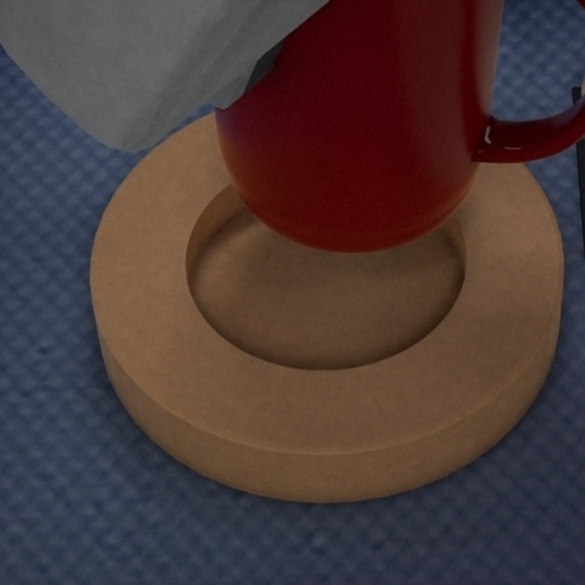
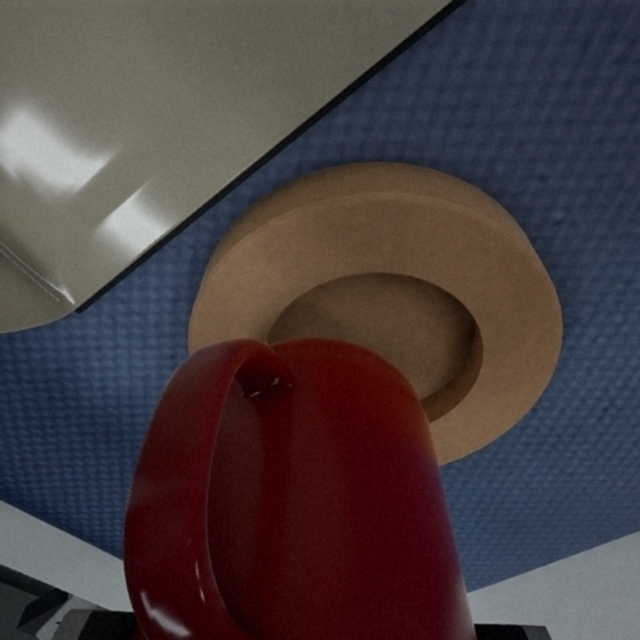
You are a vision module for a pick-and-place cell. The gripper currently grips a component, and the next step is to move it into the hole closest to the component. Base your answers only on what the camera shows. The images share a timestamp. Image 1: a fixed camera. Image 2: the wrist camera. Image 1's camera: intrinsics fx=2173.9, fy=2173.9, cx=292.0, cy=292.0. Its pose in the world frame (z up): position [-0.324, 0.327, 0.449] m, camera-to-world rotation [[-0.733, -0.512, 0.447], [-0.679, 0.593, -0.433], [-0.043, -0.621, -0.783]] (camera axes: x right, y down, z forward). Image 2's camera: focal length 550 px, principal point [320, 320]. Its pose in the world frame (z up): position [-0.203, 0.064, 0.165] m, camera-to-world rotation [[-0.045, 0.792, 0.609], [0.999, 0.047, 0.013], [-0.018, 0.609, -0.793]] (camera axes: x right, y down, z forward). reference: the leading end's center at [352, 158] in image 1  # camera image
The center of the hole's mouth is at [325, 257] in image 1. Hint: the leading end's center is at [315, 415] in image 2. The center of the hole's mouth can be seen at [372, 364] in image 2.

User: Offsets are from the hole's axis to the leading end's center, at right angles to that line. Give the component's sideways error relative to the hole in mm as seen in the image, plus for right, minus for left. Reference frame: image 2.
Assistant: -17.8 mm
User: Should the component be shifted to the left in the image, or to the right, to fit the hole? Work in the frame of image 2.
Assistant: It should be shifted to the right.
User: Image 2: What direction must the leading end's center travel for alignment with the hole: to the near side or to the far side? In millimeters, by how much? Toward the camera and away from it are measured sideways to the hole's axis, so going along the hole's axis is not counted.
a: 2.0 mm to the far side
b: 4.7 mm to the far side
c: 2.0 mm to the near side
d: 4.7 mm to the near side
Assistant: d
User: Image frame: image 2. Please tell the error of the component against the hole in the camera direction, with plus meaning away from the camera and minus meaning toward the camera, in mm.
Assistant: +4.7 mm
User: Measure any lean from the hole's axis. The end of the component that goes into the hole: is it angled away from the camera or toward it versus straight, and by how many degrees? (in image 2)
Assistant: Away from the camera, 2°
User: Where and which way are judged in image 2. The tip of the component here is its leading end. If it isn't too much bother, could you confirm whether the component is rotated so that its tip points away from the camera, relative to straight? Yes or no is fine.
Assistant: Yes
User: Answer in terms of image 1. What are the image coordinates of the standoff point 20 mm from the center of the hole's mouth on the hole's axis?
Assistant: [323, 204]
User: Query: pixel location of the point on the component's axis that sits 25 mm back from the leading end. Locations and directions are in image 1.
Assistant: [352, 88]
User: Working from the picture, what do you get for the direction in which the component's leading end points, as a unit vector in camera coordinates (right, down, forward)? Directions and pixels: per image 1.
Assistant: [0.02, 0.61, 0.79]
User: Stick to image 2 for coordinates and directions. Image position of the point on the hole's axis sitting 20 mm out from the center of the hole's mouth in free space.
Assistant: [376, 411]
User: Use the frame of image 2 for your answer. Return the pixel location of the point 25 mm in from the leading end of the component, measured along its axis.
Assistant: [313, 484]
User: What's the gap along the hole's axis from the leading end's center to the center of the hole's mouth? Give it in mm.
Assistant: 17.2 mm
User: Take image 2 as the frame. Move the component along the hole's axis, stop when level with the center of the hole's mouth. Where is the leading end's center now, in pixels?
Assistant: [317, 376]
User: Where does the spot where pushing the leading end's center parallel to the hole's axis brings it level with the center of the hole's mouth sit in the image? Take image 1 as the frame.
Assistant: [353, 204]
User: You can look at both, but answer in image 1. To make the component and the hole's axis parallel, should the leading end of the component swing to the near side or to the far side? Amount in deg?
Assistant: 1° to the near side
